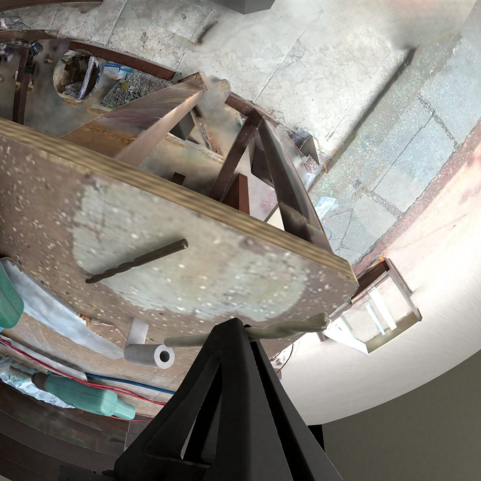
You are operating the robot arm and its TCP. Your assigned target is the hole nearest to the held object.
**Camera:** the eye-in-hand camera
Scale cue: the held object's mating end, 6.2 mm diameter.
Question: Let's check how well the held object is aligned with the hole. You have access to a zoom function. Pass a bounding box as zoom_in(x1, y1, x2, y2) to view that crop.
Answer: zoom_in(120, 290, 220, 390)
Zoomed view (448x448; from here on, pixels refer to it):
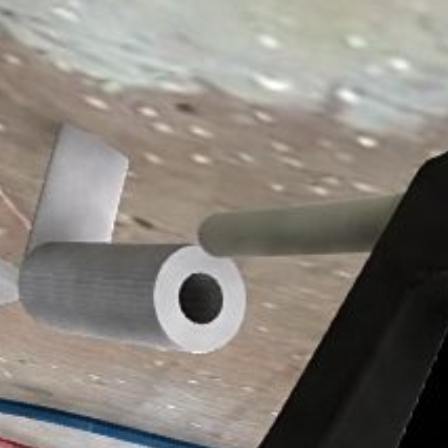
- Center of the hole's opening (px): [201, 298]
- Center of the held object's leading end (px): [217, 234]
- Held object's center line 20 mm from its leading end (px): [299, 229]
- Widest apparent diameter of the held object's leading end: 46 px
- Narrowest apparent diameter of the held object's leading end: 40 px
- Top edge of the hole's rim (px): [200, 271]
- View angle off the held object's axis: 29.2 degrees
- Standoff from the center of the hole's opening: 4.6 mm
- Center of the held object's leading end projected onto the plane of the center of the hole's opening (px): [198, 235]
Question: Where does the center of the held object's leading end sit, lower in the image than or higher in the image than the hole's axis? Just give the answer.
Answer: Higher
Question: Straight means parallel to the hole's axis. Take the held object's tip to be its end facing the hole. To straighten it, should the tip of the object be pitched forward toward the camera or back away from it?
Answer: The tip should be pitched forward toward the camera.
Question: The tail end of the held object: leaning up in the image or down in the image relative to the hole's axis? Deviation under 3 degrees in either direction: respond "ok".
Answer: ok
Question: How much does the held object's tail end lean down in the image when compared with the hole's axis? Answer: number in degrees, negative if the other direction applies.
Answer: -0.8
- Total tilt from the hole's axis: 5.1 degrees
